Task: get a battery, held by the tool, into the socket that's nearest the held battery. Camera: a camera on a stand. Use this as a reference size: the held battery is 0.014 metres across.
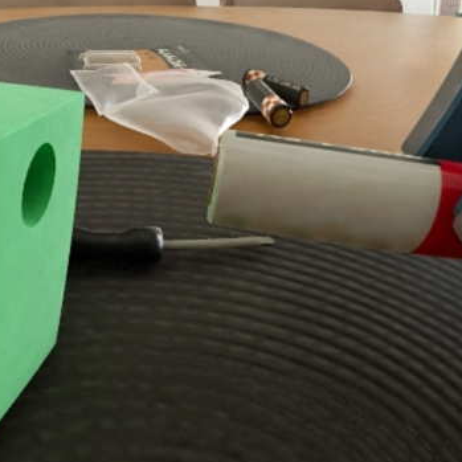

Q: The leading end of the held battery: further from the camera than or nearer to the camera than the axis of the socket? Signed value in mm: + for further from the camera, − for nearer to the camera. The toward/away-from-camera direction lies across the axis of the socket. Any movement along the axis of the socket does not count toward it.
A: -2.8

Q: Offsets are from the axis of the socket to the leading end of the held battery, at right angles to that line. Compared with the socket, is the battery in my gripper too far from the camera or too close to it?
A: It's too close to the camera.
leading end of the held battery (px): (212, 175)
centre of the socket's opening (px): (39, 185)
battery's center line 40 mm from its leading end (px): (444, 209)
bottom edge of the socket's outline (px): (30, 227)
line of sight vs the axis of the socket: 70°
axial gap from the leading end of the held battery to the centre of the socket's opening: 28.1 mm
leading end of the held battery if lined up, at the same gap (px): (204, 217)
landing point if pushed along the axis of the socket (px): (41, 147)
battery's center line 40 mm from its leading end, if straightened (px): (445, 207)
